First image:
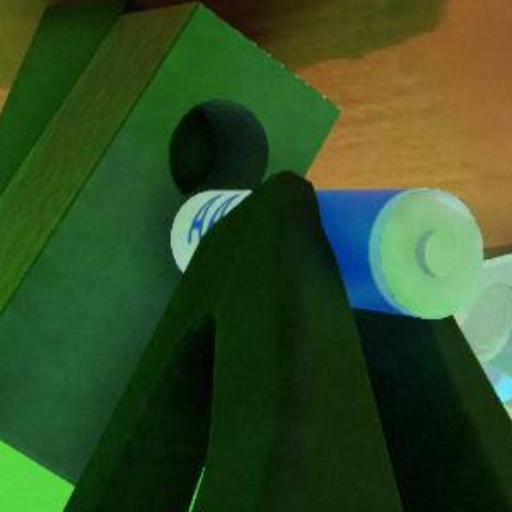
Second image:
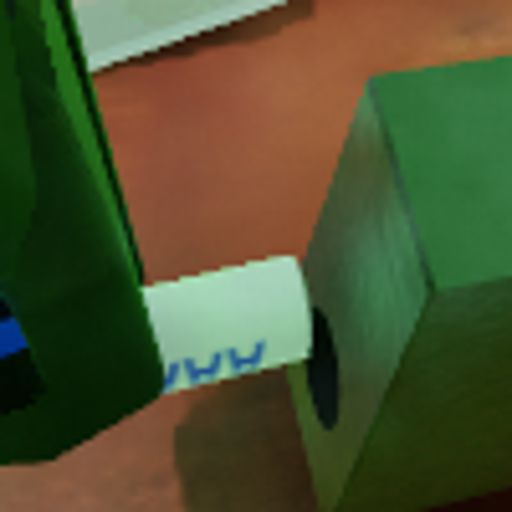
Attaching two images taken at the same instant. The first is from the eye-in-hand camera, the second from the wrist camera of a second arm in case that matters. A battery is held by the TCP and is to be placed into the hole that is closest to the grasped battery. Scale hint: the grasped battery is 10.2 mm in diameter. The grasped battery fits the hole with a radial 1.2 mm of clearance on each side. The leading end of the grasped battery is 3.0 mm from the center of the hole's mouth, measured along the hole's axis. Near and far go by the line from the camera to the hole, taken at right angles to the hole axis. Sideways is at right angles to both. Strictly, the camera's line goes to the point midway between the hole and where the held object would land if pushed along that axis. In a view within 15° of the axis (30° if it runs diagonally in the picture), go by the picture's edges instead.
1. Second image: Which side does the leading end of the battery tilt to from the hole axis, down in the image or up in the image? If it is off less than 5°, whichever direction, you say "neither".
neither

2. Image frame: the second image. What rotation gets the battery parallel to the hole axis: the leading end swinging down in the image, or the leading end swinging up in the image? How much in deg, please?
2° down

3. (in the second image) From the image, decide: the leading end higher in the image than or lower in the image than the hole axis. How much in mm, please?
7 mm higher

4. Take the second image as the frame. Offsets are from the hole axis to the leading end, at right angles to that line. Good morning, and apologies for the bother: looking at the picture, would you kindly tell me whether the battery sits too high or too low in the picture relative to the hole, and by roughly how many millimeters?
Too high, by 7 mm

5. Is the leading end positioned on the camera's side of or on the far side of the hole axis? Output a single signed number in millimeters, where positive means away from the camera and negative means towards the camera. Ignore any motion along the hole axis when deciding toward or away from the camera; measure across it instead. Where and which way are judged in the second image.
-7

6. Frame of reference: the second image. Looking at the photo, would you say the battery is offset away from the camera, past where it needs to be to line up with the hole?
No

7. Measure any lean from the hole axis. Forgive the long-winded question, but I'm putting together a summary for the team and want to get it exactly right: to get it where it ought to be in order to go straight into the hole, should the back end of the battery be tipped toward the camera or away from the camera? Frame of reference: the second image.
Toward
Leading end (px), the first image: (210, 237)
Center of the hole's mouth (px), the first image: (219, 154)
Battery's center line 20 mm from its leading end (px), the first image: (294, 243)
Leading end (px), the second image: (302, 304)
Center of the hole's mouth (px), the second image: (321, 367)
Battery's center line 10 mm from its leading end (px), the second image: (206, 327)
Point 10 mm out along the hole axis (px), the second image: (229, 387)
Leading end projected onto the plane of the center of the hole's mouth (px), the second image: (330, 299)
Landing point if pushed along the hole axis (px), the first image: (201, 234)

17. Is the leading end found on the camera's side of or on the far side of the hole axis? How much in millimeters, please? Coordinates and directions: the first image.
0 mm

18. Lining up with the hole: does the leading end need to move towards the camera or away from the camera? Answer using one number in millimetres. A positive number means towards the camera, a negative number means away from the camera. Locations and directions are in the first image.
0
